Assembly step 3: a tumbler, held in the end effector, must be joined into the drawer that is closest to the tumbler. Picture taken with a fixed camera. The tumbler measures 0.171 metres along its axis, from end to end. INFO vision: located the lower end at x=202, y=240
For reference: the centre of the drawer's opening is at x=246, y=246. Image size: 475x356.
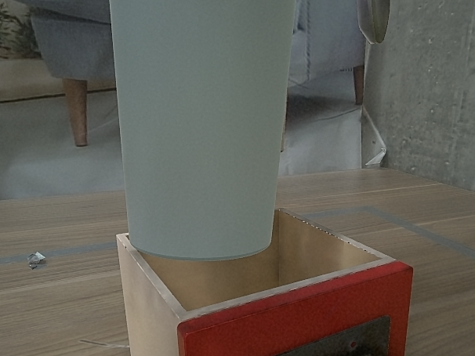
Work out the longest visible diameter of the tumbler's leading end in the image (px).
140 px

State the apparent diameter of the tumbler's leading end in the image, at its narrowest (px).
38 px

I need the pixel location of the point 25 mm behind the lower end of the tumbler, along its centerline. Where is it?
x=203, y=193

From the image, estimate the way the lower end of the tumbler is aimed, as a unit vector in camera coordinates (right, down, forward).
[-0.06, 0.97, 0.23]

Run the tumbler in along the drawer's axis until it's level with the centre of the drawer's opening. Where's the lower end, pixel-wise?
x=203, y=250

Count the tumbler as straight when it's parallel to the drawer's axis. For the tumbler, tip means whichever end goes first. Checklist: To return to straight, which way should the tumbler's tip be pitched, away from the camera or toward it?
The tip should be pitched 5° away from the camera.

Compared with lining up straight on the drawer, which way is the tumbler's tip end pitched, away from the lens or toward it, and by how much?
Toward the lens, 5°

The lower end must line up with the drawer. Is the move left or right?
Right

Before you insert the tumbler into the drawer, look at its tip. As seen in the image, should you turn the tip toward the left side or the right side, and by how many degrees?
The right side, 3 degrees

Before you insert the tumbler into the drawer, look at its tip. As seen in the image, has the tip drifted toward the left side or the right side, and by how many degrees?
The left side, 3 degrees

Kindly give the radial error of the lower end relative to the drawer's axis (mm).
23.0 mm
